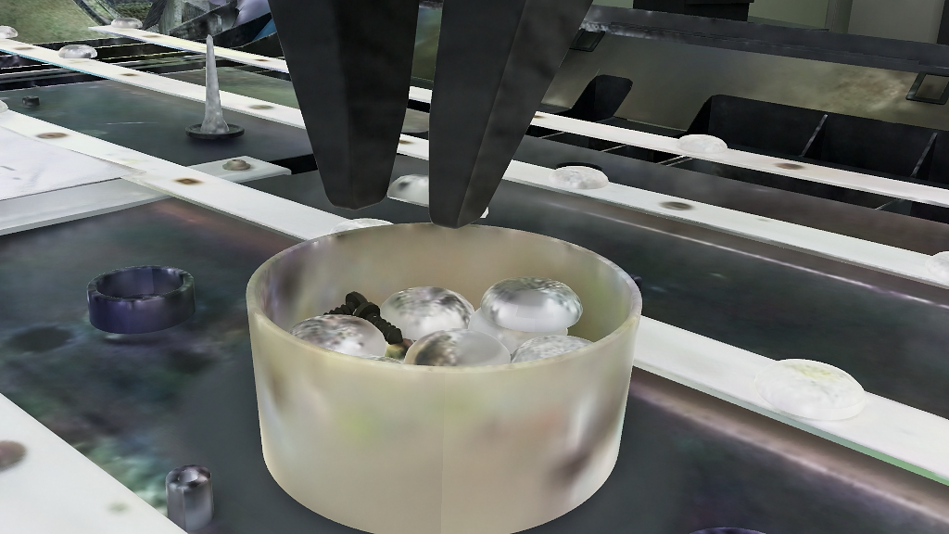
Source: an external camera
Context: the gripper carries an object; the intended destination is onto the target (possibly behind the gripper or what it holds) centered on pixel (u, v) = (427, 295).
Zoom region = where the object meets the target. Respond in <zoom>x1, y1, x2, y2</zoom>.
<zoom>310, 130, 530, 350</zoom>
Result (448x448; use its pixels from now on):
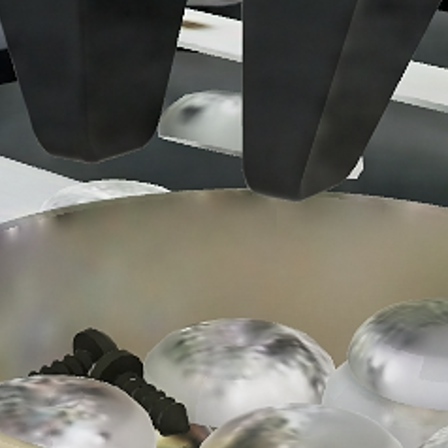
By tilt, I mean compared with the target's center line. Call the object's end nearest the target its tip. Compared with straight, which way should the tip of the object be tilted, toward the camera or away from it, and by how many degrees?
Away from the camera, 19°
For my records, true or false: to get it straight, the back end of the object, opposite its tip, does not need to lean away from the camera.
True
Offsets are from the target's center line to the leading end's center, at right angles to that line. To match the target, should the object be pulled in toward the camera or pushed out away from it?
Pushed out
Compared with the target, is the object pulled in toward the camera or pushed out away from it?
Pulled in
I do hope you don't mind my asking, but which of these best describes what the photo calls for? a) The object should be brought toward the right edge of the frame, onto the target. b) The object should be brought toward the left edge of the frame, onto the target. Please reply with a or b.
b
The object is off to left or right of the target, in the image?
Right
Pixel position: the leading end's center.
[257, 157]
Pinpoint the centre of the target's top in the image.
[239, 336]
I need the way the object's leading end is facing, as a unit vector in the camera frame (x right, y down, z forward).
[-0.21, 0.98, 0.02]
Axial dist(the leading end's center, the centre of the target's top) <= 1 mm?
No
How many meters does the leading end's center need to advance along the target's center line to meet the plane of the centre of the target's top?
0.0153 m
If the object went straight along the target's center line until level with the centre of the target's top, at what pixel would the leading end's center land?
[253, 346]
